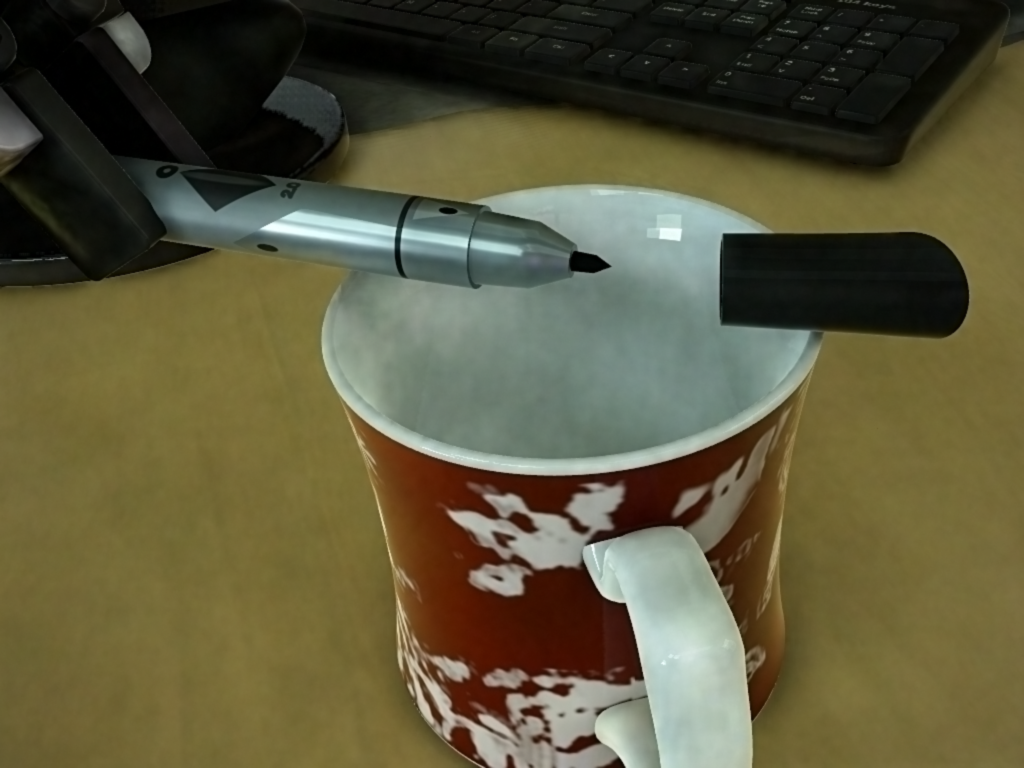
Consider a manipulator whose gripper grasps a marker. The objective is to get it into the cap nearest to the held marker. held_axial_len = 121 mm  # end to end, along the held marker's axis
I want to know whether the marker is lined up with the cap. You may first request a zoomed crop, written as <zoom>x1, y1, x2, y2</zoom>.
<zoom>400, 100, 760, 460</zoom>
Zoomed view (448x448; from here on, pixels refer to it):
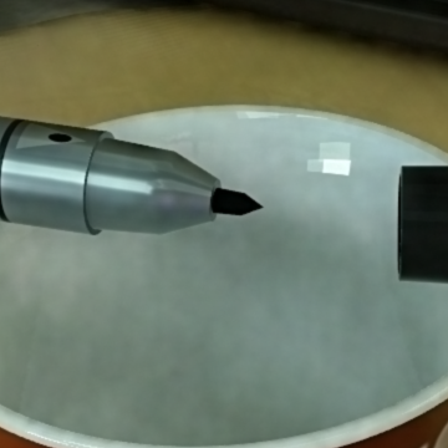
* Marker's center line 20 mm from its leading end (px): (128, 187)
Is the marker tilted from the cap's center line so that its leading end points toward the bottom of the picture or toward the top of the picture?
Down
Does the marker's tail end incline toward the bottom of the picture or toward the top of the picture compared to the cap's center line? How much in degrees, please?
8.2° up
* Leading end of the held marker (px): (263, 207)
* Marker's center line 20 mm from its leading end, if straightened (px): (122, 207)
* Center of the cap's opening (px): (400, 224)
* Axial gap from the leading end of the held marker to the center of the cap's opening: 18.7 mm
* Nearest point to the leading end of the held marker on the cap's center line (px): (264, 224)
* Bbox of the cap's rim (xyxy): [398, 173, 401, 274]
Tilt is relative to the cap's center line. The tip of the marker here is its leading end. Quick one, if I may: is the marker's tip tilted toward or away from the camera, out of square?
Toward
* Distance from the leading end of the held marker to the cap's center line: 2.7 mm
